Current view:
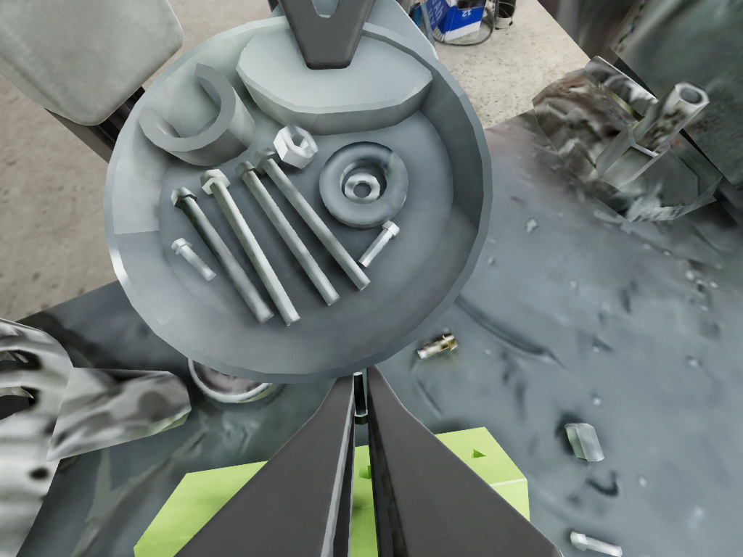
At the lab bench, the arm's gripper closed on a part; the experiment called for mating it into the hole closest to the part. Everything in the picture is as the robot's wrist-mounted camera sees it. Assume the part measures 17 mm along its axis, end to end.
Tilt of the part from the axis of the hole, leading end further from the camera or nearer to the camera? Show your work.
If it were straight, the part would be seen about 61° from end-on
It's seen about 66° from end-on
Its tail end leans 66 - 61 = 5° further from the camera, so its leading end points nearer to the camera
Answer: nearer

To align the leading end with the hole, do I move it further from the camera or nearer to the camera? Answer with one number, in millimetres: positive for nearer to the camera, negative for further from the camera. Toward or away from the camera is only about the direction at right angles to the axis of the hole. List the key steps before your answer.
Leading end at [362, 421], hole at [368, 472]
Gap along the axis ≈ 19.3 mm
Pushed straight in, it lands at [368, 473]
Its miss has a component of 1.4 px nearer to the camera
Scale that way ≈ 1.98 px/mm
Offset = 1.4 / 1.98 = 0.7 mm
Answer: -0.7
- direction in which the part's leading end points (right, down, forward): [0.10, 0.99, 0.00]
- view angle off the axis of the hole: 53°
